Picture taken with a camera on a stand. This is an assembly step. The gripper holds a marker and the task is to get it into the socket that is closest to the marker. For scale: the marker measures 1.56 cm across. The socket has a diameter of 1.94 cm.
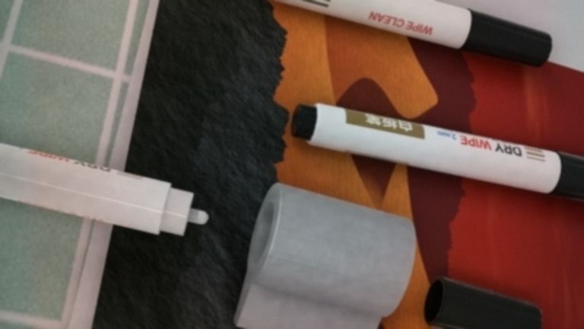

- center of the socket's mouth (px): (263, 232)
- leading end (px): (208, 218)
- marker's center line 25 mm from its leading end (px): (126, 199)
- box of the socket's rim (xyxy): [253, 201, 273, 263]
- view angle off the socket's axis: 78°
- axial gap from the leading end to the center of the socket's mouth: 17.5 mm
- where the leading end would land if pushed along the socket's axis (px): (263, 233)

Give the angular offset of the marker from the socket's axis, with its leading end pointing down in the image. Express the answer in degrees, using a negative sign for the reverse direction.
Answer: -1

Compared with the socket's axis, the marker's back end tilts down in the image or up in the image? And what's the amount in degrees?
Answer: 1° down

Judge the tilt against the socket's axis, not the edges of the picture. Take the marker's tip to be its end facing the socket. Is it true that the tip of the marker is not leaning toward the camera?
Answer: No

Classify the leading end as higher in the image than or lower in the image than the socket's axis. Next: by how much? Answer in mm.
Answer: 0.3 mm lower
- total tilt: 9°
